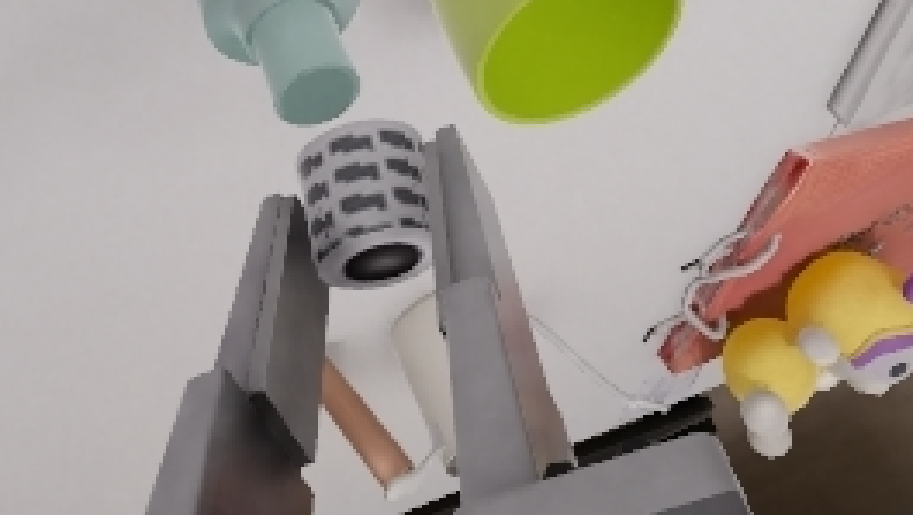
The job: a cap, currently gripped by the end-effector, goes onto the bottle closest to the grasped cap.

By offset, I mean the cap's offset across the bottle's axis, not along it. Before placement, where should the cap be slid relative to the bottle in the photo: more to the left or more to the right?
It should be slid more to the left.

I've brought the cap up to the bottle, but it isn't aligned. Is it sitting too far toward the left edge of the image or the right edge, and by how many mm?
The right edge, 3.6 mm

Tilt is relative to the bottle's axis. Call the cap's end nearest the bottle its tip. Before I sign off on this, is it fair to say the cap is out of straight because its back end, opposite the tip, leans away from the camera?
Yes

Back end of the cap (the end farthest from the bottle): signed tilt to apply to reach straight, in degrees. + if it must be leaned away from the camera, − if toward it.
-3°

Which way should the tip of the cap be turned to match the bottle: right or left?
Left

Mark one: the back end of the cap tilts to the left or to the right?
left

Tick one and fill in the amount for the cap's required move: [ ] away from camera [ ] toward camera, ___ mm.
Toward camera, 1.9 mm
